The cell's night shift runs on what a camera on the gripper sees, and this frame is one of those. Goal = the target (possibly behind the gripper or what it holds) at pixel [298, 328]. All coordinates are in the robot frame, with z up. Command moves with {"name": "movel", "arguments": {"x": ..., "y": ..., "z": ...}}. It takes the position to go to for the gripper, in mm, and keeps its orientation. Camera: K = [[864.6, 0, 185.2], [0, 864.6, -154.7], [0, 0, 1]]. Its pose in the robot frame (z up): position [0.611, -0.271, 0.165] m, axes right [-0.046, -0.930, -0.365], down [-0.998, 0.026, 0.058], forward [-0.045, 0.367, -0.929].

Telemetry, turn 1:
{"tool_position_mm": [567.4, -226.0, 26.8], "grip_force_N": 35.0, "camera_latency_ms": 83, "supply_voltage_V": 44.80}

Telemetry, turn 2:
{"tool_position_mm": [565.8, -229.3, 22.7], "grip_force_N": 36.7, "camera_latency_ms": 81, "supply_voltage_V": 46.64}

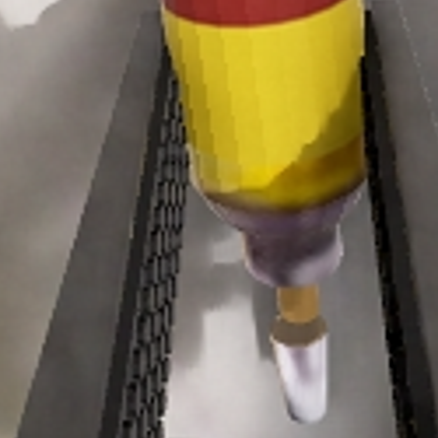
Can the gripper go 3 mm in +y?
{"name": "movel", "arguments": {"x": 565.8, "y": -226.3, "z": 22.7}}

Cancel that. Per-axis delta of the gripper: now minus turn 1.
[-1.6, -3.3, -4.1]
